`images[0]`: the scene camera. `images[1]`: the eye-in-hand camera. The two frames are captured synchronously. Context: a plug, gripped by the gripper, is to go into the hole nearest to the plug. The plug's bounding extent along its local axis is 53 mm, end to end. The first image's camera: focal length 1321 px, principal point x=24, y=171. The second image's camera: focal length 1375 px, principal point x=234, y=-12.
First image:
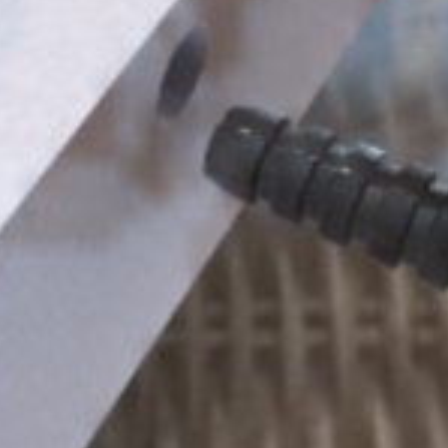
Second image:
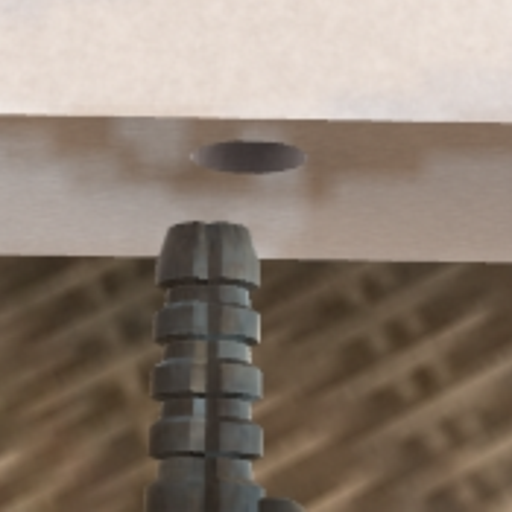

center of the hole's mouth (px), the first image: x=183, y=74
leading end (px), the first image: x=218, y=140
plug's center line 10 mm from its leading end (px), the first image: x=318, y=181
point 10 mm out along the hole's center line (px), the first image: x=280, y=113
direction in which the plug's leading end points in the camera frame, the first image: [-0.84, -0.38, 0.39]
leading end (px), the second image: x=208, y=227
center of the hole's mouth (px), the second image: x=249, y=157
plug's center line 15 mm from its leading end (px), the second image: x=205, y=405
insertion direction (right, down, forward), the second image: [0.01, -0.92, 0.40]
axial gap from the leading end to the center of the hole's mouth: 0.006 m
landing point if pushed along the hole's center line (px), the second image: x=209, y=166
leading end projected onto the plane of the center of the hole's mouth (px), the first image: x=165, y=118

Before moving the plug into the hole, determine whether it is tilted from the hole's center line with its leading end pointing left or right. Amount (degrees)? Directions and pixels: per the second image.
0 degrees

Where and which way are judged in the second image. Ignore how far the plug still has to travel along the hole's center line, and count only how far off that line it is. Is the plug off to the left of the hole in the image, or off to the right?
It's off to the left.

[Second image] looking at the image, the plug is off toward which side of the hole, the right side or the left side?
the left side

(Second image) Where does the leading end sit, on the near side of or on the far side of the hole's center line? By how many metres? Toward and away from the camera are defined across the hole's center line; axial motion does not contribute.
0.003 m to the far side

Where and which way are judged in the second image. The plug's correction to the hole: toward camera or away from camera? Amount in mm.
Toward camera, 3 mm.
